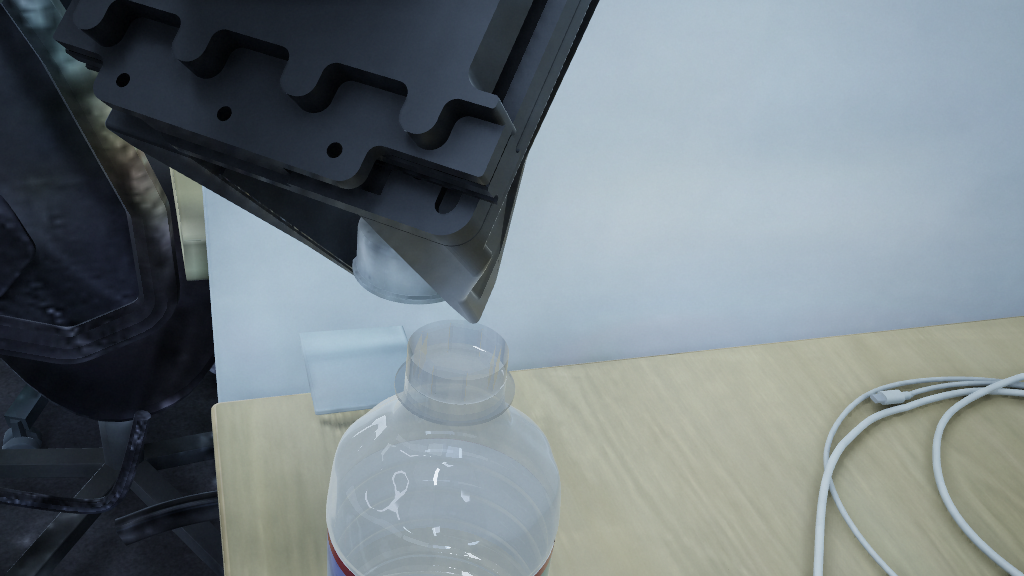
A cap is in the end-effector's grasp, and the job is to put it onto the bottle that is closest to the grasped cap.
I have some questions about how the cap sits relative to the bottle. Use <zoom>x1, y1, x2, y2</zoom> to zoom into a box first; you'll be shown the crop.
<zoom>240, 120, 540, 420</zoom>
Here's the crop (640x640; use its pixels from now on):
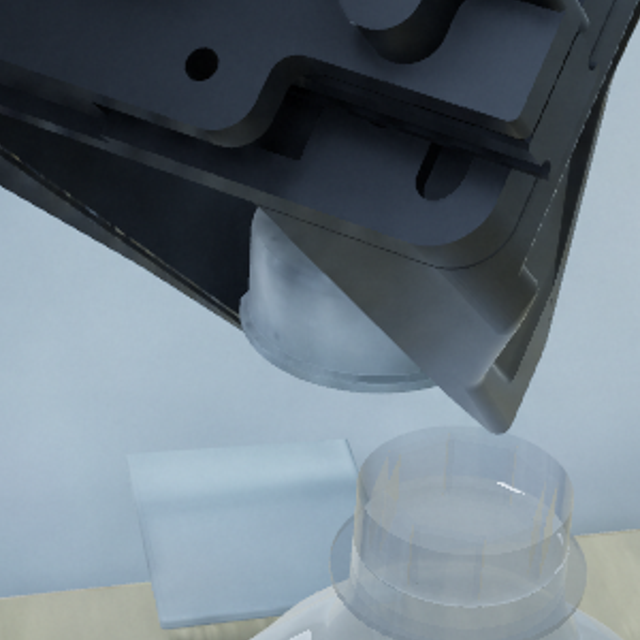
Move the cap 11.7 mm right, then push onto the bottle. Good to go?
Yes. It's already straight, so go ahead.
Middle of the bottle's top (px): (466,485)
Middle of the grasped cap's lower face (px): (373,317)
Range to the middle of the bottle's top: 24.4 cm
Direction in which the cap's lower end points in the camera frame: [-0.09, 0.82, 0.57]
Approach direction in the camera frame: [-0.10, 0.84, 0.54]
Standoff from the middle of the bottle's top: 23.1 mm
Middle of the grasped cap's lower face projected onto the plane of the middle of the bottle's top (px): (364,488)
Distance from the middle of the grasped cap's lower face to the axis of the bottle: 11.8 mm
